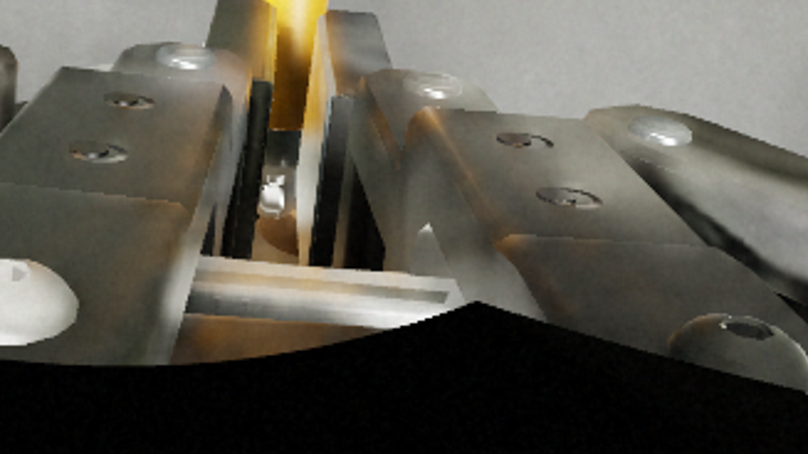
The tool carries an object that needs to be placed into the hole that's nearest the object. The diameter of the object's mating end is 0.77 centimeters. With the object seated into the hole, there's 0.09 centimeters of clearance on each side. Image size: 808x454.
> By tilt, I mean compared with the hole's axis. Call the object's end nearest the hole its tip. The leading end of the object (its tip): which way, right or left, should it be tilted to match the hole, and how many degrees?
Left, 10.7°
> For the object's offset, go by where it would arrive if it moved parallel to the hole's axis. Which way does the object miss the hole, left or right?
left
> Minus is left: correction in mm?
3 mm
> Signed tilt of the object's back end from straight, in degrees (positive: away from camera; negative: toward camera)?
+11.5°
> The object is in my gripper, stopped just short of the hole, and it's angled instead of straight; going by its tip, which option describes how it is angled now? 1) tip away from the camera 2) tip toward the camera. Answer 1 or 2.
2
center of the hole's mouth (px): [296, 232]
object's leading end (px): [272, 212]
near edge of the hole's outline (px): [289, 254]
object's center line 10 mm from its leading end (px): [280, 131]
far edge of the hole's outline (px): [302, 211]
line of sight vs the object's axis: 69.4 degrees
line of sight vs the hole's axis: 56.9 degrees
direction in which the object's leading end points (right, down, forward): [-0.10, 0.98, 0.16]
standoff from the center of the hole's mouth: 2 mm
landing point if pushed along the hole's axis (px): [269, 223]
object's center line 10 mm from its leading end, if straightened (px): [293, 141]
